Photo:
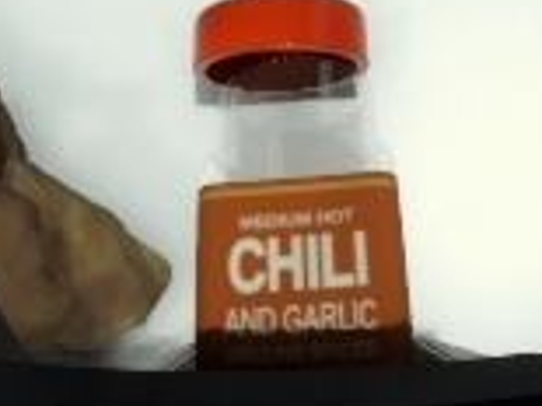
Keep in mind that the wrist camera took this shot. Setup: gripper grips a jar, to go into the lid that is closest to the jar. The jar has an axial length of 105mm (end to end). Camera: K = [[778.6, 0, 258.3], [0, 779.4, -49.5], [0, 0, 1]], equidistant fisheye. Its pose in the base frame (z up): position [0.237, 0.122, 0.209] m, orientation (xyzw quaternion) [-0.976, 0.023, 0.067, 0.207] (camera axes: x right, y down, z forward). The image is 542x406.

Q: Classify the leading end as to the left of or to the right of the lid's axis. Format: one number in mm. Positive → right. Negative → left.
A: 3.9

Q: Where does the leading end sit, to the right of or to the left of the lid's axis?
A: right

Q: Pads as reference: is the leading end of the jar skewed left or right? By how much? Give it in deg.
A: 0°

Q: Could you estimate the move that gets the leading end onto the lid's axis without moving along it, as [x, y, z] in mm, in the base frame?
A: [-3.9, 0.0, 0.6]

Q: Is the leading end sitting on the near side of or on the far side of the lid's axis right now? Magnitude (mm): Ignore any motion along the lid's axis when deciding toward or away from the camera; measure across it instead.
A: Hard to tell from this view: probably between 7.0 mm to the near side and 7.0 mm to the far side. I'd look again from closer, or from another side.

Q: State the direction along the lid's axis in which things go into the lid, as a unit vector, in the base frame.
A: [0.00, 1.00, 0.00]

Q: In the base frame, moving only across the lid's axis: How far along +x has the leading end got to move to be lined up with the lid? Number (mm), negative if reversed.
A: -3.9

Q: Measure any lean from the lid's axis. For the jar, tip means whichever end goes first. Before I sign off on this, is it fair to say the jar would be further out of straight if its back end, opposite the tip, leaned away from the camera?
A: No
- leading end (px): (297, 98)
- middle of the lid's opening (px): (281, 71)
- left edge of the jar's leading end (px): (220, 100)
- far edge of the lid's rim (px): (282, 89)
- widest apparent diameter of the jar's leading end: 153 px
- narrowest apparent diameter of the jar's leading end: 76 px
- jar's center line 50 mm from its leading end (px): (306, 294)
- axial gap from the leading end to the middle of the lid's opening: 6.9 mm
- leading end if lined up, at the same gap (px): (281, 98)
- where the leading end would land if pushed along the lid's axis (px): (296, 71)
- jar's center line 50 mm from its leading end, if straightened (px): (303, 302)
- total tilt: 17°
